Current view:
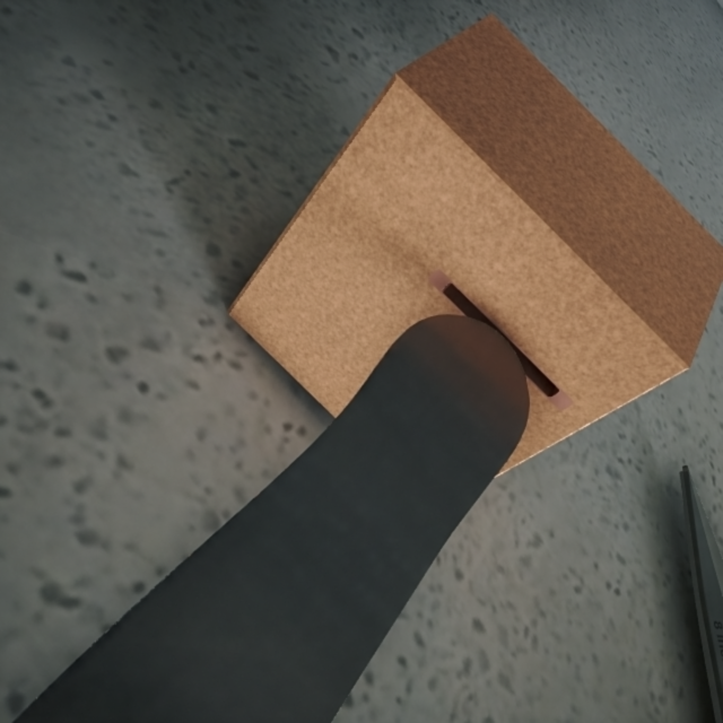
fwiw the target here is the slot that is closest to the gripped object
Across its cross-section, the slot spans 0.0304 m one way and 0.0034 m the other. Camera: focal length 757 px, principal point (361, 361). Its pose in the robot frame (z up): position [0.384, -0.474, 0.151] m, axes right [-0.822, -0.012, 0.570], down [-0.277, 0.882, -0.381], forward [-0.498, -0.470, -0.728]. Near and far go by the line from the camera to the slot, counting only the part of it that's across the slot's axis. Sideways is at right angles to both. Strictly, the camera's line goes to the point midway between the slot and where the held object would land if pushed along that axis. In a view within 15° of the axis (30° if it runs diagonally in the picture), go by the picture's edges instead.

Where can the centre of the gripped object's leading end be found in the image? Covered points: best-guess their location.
(501, 337)
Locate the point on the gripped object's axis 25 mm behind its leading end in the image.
(440, 417)
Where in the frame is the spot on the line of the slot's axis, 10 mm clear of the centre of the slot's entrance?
(480, 368)
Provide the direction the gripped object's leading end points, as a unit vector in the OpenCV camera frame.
[0.54, -0.56, 0.63]
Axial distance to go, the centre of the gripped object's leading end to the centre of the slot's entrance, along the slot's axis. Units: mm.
3.0 mm
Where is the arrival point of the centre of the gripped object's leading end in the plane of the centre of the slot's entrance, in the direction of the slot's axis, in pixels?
(507, 329)
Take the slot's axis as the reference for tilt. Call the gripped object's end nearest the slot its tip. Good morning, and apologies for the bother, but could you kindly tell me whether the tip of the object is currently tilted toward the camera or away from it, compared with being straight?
Toward
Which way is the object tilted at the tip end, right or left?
Right
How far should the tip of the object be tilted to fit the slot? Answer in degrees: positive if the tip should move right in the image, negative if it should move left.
-2°
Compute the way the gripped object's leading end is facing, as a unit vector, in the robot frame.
[-0.60, -0.80, 0.06]
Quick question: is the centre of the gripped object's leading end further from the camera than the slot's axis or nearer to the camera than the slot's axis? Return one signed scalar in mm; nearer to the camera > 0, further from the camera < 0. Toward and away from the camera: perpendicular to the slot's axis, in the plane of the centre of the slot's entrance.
3.2
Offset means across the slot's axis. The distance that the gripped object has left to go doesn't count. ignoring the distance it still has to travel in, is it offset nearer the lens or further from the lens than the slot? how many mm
nearer the lens, 3.2 mm
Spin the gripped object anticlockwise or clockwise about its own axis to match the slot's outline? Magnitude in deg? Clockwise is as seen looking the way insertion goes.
0 deg
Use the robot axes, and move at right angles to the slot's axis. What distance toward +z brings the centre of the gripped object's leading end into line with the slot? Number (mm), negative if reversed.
-3.0
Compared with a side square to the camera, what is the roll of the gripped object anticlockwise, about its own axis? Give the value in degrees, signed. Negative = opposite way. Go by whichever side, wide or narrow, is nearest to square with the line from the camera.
-11
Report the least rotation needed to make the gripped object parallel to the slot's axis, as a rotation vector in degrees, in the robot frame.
[3, -2, 1]
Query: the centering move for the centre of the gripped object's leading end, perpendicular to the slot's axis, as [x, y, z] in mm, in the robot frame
[-1.0, 0.7, -3.0]
